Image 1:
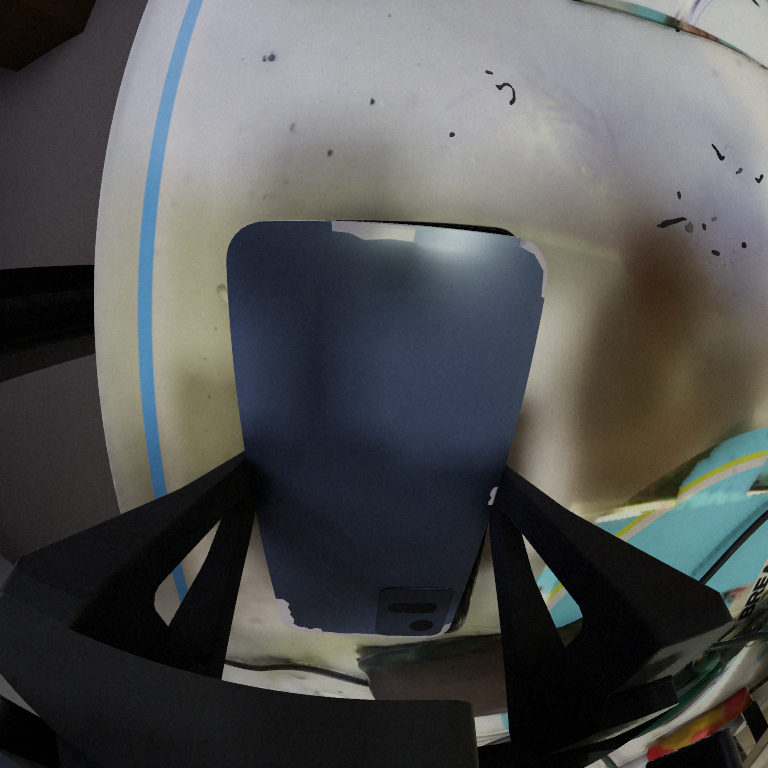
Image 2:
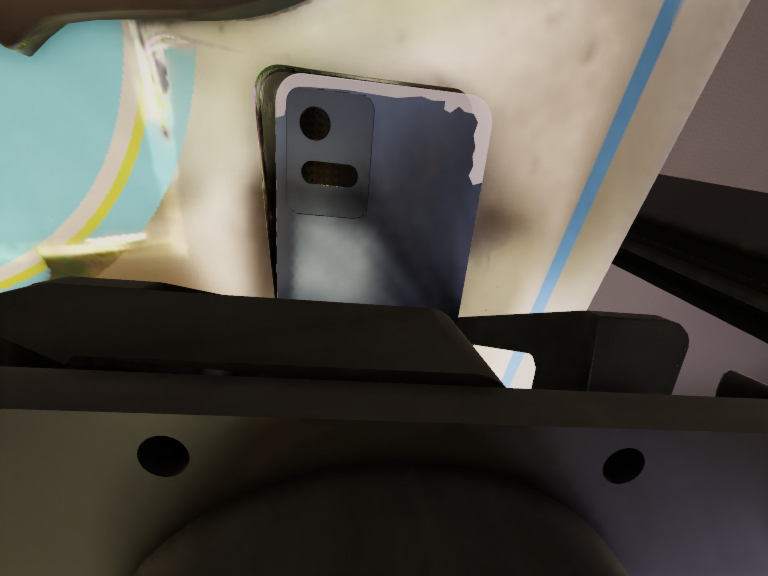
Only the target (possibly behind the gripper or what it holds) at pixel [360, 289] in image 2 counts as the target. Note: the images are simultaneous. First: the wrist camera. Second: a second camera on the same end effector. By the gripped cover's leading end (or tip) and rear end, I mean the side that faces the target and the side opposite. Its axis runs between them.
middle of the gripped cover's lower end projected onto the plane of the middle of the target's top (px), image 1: (383, 472)
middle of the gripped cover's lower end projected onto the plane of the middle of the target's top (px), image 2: (362, 288)
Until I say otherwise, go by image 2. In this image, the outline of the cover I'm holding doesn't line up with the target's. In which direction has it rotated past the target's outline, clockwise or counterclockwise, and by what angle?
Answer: Clockwise, 2°.
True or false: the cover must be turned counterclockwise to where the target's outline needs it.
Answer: True
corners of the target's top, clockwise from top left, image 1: (276, 220), (526, 229), (463, 633), (294, 612)
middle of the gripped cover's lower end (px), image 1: (372, 508)
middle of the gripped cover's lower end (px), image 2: (369, 317)
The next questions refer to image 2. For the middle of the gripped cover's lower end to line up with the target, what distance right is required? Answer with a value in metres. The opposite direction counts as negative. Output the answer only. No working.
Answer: -0.0009
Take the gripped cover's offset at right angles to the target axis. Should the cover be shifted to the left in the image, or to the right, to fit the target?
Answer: It should be shifted to the left.
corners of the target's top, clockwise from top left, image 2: (248, 59), (480, 88), (417, 406), (284, 417)
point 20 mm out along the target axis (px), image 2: (366, 313)
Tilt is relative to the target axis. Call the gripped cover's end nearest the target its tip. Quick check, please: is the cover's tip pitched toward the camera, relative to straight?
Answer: No
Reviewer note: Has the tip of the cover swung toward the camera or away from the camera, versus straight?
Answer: The tip has swung 13° away from the camera.
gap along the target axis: 0.0236 m
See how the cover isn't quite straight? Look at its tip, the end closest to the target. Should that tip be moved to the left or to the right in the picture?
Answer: Left
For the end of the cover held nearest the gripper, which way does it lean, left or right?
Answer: left
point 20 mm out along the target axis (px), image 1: (377, 500)
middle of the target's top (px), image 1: (385, 471)
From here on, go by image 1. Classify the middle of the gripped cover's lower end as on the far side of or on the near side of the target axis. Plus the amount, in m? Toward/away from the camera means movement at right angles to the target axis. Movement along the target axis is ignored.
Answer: 0.0006 m to the far side
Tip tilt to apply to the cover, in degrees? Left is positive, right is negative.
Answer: -10°
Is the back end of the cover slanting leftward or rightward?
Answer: It slants rightward.
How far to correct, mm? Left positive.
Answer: -0.7 mm
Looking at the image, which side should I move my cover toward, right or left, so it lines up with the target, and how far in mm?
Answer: Right, 0.7 mm
